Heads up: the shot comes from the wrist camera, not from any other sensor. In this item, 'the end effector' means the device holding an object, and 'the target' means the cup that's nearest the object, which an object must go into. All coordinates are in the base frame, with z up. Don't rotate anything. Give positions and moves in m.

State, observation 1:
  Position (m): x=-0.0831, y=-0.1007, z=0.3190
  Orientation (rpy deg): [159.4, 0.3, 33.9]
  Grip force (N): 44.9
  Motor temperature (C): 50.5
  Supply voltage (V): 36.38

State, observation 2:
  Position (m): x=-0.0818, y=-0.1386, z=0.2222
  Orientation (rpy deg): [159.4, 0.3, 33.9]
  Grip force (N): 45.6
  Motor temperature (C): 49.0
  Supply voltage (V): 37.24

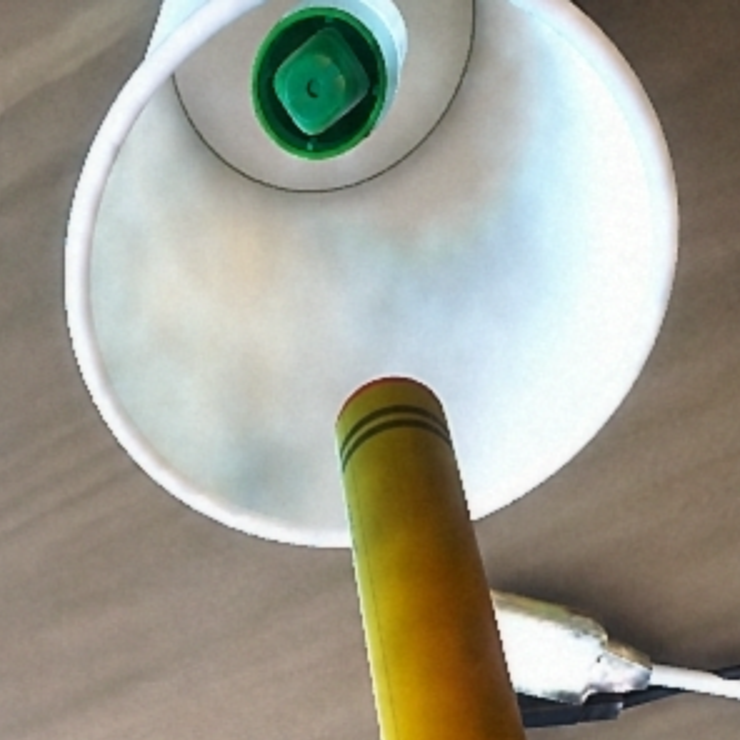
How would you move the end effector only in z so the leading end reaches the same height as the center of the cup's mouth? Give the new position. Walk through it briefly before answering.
Now at x=-0.0818, y=-0.1386, z=0.2222
Move by x=0.0000, y=0.0000, z=-0.0180
x: -0.0818 + 0.0000 = -0.0818
y: -0.1386 + 0.0000 = -0.1386
z: 0.2222 - 0.0180 = 0.2042
So: x=-0.0818, y=-0.1386, z=0.2042

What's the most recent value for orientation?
[159.4, 0.3, 33.9]
